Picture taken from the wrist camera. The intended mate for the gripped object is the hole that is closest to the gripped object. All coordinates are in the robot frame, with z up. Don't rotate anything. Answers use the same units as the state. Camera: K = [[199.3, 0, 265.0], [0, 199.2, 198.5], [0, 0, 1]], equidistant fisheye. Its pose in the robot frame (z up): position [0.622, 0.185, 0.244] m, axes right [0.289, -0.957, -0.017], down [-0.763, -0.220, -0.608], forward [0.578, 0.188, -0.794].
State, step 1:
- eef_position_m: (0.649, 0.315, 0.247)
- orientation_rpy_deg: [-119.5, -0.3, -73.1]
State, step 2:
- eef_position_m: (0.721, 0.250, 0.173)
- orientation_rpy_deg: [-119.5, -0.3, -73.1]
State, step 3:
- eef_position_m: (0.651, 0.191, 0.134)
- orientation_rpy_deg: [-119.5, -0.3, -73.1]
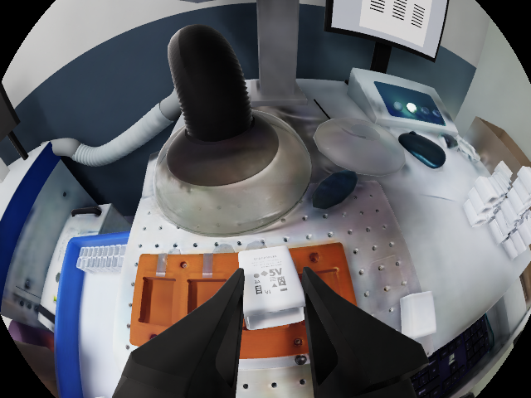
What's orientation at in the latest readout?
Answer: [-119.5, -0.3, -73.1]

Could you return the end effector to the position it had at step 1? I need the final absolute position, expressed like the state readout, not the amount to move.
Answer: (0.649, 0.315, 0.247)

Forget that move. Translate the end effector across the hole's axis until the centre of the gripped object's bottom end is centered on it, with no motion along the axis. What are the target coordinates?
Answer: (0.650, 0.196, 0.134)
